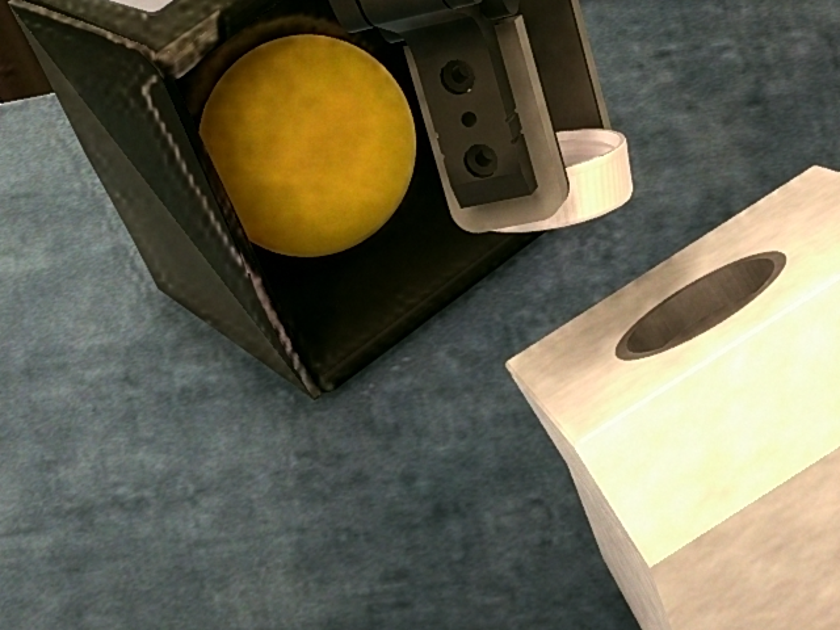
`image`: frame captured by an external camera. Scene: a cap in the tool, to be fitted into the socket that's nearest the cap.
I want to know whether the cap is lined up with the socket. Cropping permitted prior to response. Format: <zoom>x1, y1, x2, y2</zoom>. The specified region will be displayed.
<zoom>400, 60, 840, 500</zoom>
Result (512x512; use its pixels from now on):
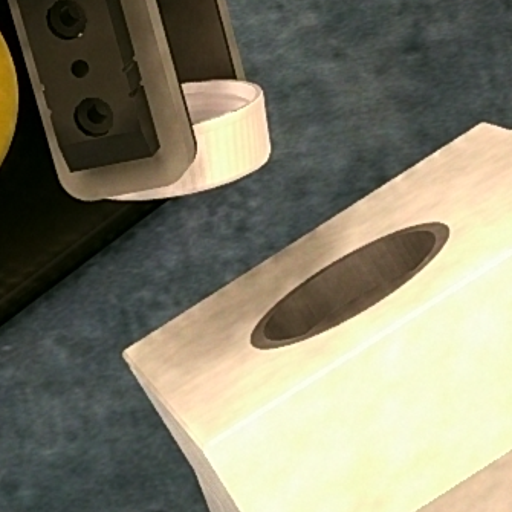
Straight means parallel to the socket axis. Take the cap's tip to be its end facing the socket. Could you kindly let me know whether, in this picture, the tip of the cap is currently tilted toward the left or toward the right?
The tip is tilted toward the left.
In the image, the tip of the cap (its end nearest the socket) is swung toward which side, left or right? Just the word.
left
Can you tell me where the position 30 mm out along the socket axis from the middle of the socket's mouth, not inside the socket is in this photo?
(257, 134)
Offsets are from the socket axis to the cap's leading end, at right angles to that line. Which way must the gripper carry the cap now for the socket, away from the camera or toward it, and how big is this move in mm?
Toward the camera, 6.9 mm.
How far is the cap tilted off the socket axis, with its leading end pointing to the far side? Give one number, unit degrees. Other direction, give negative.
5
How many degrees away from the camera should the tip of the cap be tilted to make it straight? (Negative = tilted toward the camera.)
-5°
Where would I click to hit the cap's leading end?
(177, 172)
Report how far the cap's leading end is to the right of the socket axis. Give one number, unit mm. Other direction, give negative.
-14.6
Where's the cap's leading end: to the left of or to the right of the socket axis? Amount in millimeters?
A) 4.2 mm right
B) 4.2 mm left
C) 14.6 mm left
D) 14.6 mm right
C
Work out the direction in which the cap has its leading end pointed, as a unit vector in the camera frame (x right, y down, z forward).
[0.19, 0.94, 0.29]
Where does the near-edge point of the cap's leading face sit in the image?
(187, 196)
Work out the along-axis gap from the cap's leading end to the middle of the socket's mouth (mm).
30.2 mm
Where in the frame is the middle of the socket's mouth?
(348, 285)
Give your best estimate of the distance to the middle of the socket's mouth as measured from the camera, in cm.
42.4 cm
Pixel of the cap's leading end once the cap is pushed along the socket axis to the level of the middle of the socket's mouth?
(268, 321)
